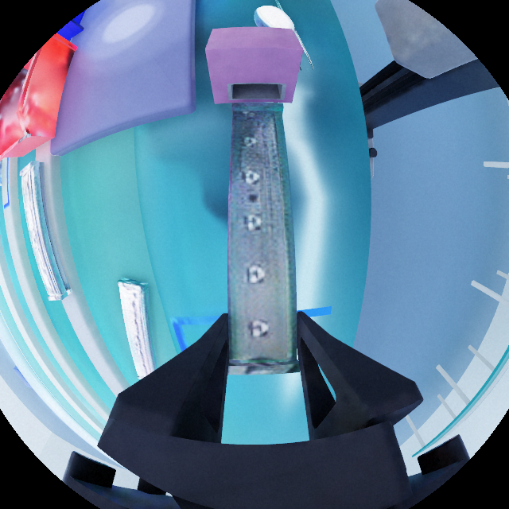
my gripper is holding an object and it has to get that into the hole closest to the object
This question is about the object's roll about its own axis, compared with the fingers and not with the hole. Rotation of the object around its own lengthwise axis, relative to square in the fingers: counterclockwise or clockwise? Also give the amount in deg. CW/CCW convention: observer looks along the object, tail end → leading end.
1° clockwise
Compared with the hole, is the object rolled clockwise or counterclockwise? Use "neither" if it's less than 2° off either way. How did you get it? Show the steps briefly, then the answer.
Across its leading end, its midline runs from (232, 108) to (282, 108)
Matched to the hole, that would run from (232, 108) to (282, 108)
So it's rolled about 0°
Final answer: neither
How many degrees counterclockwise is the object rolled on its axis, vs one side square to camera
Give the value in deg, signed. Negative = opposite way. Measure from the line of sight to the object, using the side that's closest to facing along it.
-3
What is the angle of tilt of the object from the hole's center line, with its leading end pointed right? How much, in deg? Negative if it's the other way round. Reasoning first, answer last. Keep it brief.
Leading end at (257, 107)
50 mm back along its center line: (259, 154)
If it were straight, that would be at (260, 154)
The difference has a component of 1.6 px left
At about 1.49 px/mm, that's 1.6 / 1.49 = 1.1 mm
Its tail end leans asin(1.1 / 50) = 1° that way, so its leading end points right
Final answer: +1
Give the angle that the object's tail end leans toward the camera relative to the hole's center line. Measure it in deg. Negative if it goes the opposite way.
0
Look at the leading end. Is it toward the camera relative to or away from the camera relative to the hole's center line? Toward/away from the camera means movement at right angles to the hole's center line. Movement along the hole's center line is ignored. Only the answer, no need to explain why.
Away
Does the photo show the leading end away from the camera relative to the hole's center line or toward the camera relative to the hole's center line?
Away
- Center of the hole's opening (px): (256, 91)
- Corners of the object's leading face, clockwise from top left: (232, 102), (283, 102), (281, 114), (233, 114)
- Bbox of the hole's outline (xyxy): [231, 84, 282, 98]
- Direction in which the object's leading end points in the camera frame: [-0.01, -0.99, 0.16]
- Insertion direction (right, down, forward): [-0.04, -0.99, 0.16]
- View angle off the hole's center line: 35°
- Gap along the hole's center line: 21.1 mm
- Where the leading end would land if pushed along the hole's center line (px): (256, 93)
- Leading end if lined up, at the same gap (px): (257, 105)
